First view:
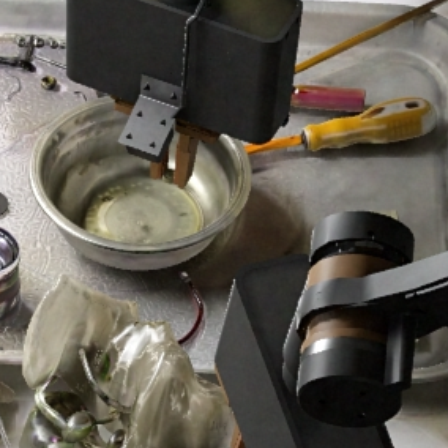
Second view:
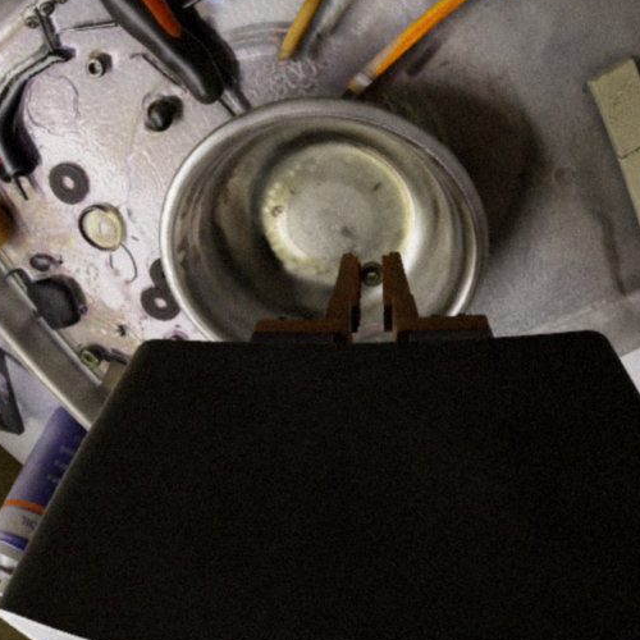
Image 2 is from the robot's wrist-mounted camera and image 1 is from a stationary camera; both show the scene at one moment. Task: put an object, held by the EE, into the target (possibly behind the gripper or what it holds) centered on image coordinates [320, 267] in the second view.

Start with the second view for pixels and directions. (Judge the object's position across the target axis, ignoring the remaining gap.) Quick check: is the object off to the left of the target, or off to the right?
It's off to the right.

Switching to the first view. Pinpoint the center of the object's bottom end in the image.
[170, 178]

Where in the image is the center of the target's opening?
[140, 170]

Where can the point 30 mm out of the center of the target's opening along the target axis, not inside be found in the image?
[142, 136]

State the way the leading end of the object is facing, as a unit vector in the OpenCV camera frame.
[-0.04, 0.71, 0.70]

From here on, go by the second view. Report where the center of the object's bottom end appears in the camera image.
[371, 271]

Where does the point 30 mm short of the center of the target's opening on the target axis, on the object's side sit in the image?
[315, 311]

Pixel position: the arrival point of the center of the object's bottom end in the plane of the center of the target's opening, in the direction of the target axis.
[371, 267]

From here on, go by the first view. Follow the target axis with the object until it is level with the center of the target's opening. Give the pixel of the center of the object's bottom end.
[169, 181]
